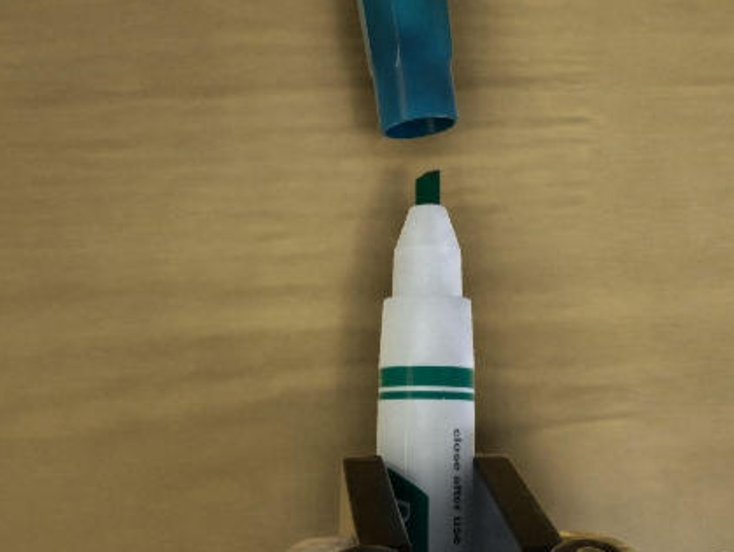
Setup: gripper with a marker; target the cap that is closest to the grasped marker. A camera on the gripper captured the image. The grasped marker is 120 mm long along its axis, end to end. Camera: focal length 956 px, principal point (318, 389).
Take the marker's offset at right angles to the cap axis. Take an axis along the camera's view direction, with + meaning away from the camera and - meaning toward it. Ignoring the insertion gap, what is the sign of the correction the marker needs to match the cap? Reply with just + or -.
+

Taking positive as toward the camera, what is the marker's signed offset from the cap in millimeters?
+2.5 mm

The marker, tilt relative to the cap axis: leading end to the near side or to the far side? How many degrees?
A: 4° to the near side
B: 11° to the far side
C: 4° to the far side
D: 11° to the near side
C

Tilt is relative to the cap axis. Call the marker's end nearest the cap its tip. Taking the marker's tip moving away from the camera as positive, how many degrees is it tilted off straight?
4°

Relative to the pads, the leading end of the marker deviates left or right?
Right

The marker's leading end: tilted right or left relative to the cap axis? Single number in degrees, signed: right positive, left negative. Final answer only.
8
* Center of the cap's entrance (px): (419, 127)
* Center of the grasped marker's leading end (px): (430, 168)
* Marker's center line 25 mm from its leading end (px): (428, 304)
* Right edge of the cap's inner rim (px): (454, 121)
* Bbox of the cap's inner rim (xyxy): [384, 116, 454, 138]
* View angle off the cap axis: 75°
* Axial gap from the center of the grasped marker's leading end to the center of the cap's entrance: 8.4 mm
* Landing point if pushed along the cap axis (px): (423, 123)
